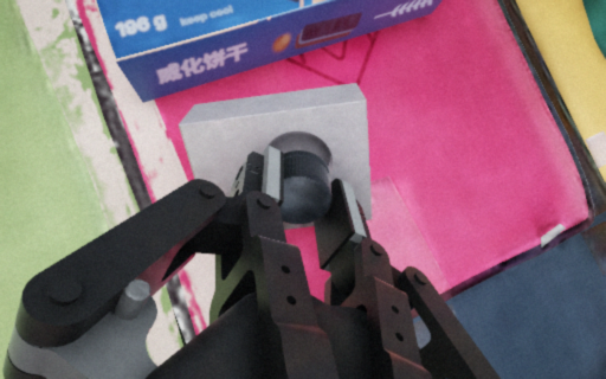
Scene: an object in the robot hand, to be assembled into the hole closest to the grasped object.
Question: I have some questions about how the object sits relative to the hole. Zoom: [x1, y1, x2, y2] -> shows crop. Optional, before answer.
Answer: [230, 100, 360, 230]
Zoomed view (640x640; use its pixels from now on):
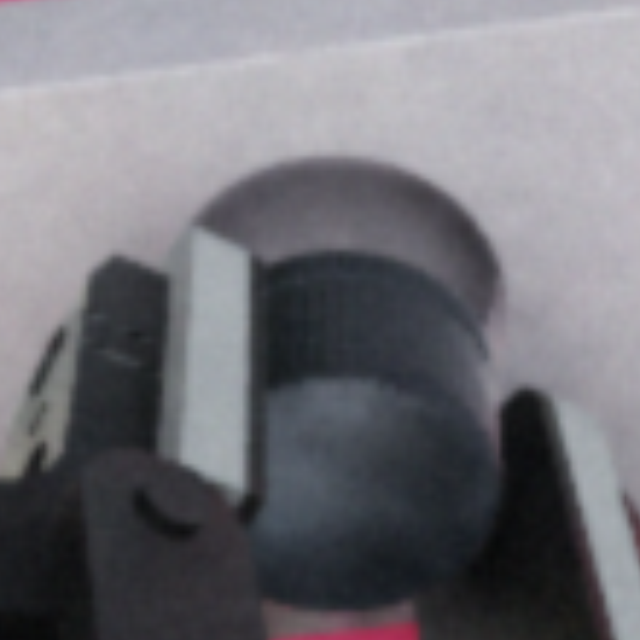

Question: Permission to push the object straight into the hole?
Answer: No. Tilt the object's tail end 10° towards the camera, pivoting on its leading end. Shift the object 3.9 mm towards the camera. Then push it straight in.
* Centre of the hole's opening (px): [332, 322]
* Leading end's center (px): [339, 376]
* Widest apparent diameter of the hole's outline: 350 px
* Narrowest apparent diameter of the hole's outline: 316 px
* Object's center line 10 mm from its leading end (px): [340, 445]
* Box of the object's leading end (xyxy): [184, 246, 492, 492]
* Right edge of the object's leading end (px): [494, 374]
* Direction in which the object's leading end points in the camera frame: [-0.01, -0.63, 0.78]
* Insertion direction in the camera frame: [-0.02, -0.48, 0.88]
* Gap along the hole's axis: 3.3 mm
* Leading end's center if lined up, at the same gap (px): [333, 337]
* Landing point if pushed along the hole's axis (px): [339, 360]
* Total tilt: 10°
